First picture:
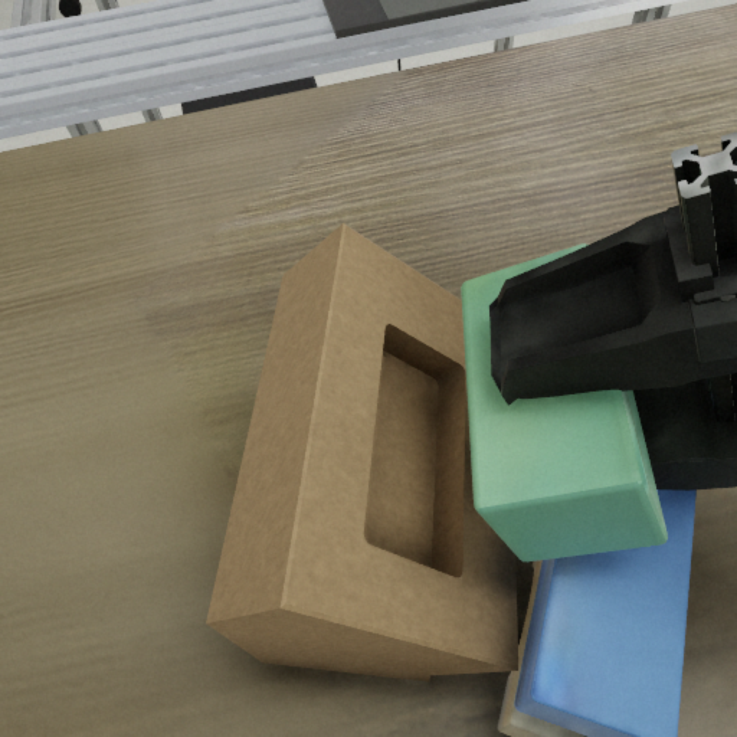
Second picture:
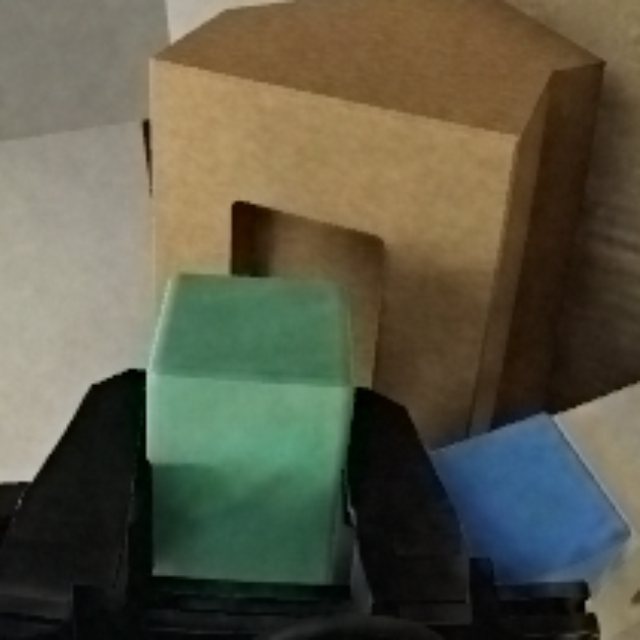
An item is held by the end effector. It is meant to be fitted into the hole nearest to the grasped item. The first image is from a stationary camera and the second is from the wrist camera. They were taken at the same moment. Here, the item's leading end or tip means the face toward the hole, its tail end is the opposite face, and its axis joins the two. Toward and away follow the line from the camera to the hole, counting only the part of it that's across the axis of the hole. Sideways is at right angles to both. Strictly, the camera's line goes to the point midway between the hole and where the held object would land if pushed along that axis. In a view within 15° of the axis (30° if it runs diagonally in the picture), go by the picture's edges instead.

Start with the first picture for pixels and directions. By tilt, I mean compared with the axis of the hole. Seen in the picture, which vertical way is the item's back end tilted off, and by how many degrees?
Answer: Down, 10°
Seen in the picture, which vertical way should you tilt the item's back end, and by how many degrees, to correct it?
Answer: Up, 10°
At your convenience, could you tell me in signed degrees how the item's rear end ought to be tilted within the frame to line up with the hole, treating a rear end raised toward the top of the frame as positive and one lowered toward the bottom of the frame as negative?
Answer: +10°
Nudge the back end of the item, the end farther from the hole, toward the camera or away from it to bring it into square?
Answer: Toward the camera
